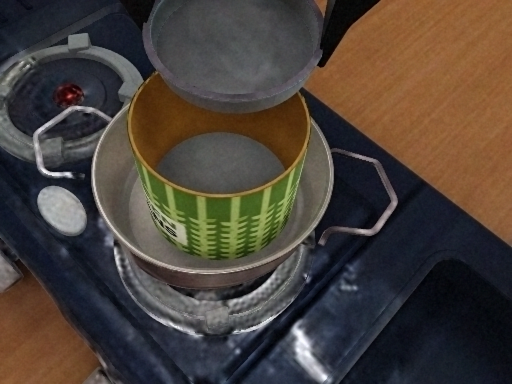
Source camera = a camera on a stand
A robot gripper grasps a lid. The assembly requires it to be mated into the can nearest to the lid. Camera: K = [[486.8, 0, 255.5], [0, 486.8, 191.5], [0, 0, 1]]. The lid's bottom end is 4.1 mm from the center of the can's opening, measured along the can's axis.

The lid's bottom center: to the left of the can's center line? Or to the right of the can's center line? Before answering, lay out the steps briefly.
Bottom at (235, 49), can at (220, 118)
Gap along the axis ≈ 4.1 mm
Pushed straight in, it lands at (235, 57)
Its miss has a component of 13.2 px right
Scale that way ≈ 2.79 px/mm
Offset = 13.2 / 2.79 = 4.7 mm
=> Right
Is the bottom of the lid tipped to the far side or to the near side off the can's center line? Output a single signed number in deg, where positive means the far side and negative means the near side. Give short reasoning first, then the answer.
If it were straight, the lid would be seen about 46° from end-on
It's seen about 44° from end-on
Its top leans 46 - 44 = 2° to the near side, so its bottom points to the far side
=> 2
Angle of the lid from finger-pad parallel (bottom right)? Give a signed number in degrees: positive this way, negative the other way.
0
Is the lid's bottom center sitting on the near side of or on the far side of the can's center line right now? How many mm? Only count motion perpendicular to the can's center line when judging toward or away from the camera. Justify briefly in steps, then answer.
Bottom at (235, 49), can at (220, 118)
Gap along the axis ≈ 4.1 mm
Pushed straight in, it lands at (235, 57)
Its miss has a component of 61.0 px to the far side
Scale that way ≈ 2.11 px/mm
Offset = 61.0 / 2.11 = 28.9 mm
=> Far side, 28.9 mm
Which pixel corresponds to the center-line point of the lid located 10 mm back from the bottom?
(235, 28)
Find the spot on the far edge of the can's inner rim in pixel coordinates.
(222, 54)
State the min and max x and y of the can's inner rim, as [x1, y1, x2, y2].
[130, 54, 307, 193]
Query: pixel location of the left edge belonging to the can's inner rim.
(131, 115)
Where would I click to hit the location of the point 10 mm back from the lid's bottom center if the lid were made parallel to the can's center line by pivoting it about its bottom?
(236, 27)
